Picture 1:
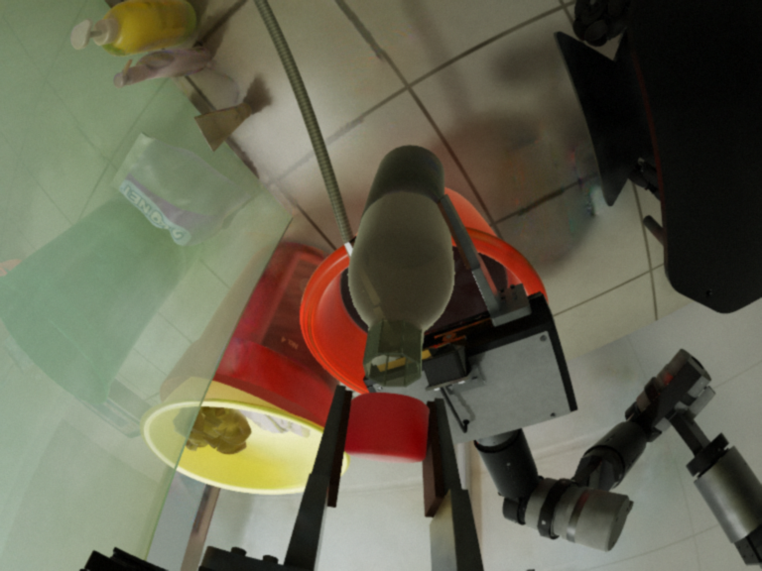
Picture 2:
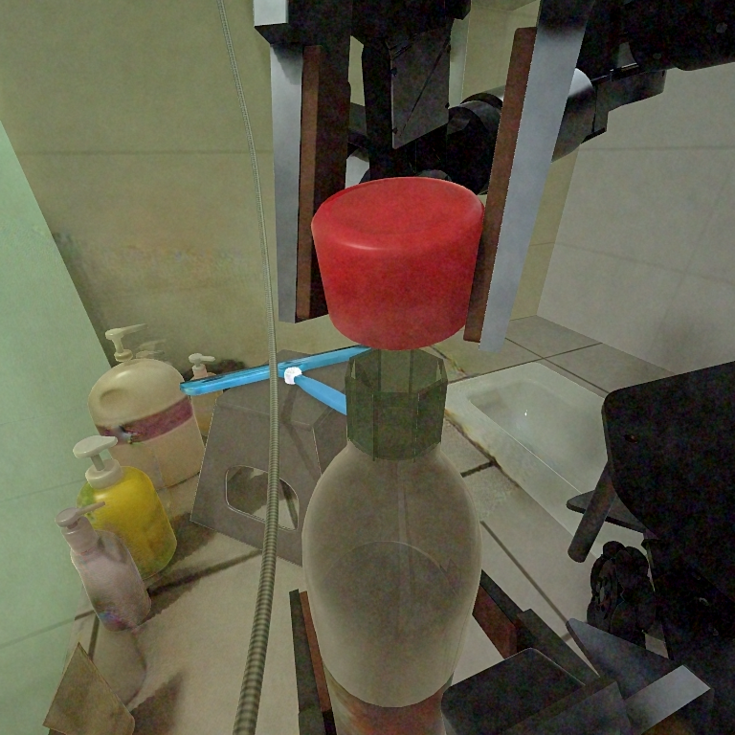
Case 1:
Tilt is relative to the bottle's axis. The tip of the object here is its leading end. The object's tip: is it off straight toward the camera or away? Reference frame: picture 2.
Away, by 17°.

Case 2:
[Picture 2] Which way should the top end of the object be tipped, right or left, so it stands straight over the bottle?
It should be tipped right.

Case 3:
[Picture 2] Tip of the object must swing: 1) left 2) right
1

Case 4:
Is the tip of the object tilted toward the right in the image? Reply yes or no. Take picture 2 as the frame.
yes
